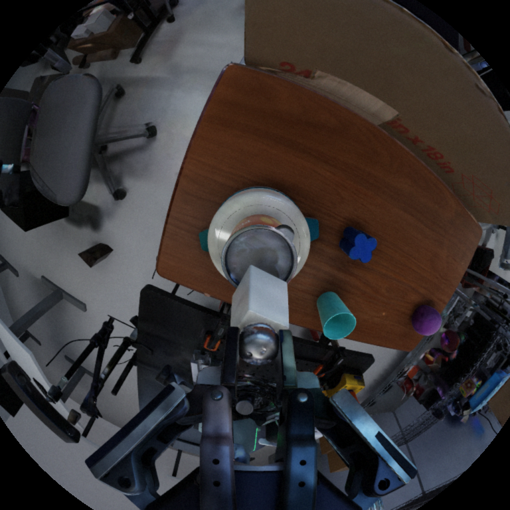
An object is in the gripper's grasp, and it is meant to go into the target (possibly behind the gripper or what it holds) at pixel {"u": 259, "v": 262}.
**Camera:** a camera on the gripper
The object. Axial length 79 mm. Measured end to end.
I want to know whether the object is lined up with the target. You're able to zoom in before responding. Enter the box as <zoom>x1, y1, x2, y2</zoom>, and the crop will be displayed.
<zoom>150, 200, 360, 410</zoom>
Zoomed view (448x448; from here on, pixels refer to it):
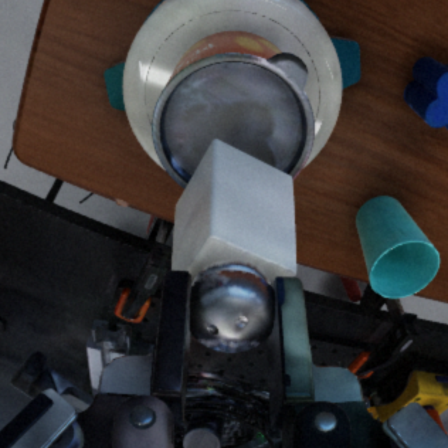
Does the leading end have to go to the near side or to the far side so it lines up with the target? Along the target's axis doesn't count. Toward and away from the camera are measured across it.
Near side
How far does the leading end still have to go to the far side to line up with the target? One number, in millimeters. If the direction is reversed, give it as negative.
-22
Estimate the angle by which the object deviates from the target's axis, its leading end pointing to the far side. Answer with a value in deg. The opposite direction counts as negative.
+2
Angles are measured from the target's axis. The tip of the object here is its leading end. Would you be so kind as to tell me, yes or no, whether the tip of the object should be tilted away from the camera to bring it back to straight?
No
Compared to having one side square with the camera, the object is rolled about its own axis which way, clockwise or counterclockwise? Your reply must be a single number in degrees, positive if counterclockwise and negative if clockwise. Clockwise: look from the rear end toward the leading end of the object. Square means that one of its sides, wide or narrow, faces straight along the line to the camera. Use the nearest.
-28
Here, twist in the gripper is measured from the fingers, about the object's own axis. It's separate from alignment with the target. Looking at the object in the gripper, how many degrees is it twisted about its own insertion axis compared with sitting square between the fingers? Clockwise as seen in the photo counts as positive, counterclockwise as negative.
24°
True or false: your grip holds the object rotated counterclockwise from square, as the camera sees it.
False
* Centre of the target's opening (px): (233, 134)
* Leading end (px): (233, 191)
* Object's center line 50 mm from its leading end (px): (232, 269)
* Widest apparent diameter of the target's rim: 146 px
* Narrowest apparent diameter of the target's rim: 134 px
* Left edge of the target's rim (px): (159, 132)
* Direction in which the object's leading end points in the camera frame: [0.02, -0.32, 0.95]
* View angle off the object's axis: 28 degrees
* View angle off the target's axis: 23 degrees
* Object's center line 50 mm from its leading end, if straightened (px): (231, 272)
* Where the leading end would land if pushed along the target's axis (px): (233, 184)
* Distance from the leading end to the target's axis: 22 mm
